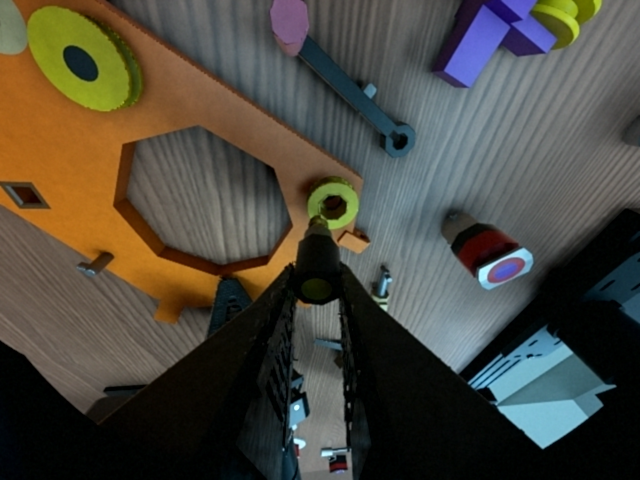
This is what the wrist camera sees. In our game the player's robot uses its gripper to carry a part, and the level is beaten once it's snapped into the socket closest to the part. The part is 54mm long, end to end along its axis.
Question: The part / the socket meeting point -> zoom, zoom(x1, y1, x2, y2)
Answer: zoom(250, 170, 370, 290)
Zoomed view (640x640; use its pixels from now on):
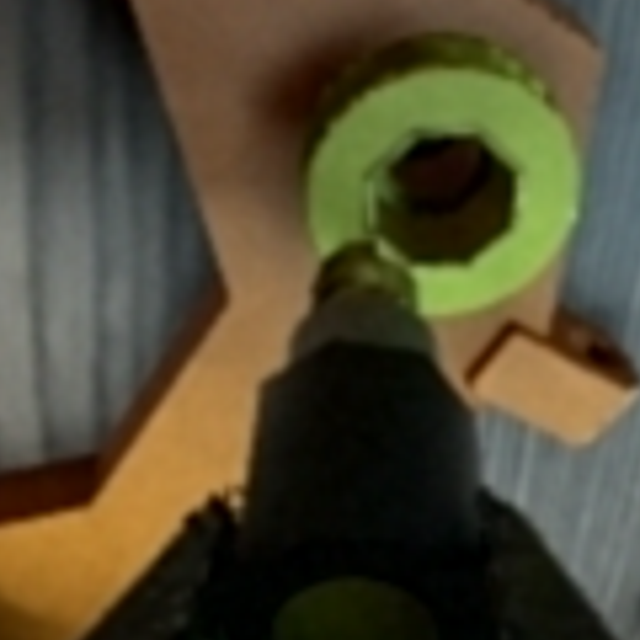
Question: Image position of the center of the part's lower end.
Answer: [365, 279]
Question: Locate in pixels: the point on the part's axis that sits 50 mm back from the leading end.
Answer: [357, 603]
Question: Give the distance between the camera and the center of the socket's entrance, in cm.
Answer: 14.5 cm
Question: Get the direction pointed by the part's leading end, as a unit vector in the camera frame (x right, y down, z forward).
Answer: [0.01, -0.58, 0.81]
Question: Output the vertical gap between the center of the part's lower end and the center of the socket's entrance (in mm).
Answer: 12 mm
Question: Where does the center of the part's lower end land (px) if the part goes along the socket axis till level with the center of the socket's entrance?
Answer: [356, 226]
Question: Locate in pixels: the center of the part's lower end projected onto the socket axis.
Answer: [458, 253]
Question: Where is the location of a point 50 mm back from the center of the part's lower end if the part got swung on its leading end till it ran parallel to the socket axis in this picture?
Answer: [420, 607]
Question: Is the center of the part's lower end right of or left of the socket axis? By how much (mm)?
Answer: Left, 11 mm
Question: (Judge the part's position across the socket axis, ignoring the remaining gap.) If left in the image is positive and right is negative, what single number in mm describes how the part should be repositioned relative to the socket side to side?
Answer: -11 mm
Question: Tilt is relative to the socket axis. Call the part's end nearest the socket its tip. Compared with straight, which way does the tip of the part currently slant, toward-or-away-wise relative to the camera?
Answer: Away from the camera
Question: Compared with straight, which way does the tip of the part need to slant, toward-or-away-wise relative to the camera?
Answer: Toward the camera
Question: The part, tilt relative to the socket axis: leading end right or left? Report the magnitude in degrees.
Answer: Right, 6°
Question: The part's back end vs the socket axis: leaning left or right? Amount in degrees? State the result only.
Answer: Left, 6°
